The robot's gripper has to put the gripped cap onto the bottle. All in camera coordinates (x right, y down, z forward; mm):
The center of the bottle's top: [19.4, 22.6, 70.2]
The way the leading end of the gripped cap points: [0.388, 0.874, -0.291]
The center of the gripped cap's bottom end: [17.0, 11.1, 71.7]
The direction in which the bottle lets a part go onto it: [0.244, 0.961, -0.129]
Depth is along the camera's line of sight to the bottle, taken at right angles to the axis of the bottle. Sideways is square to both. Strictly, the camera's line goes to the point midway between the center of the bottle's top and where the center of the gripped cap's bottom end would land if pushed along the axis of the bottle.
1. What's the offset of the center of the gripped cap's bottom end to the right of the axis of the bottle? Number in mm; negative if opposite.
0.5

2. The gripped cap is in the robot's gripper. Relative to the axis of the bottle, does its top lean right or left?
left

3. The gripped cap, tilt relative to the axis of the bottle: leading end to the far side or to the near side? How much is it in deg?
near side, 8°
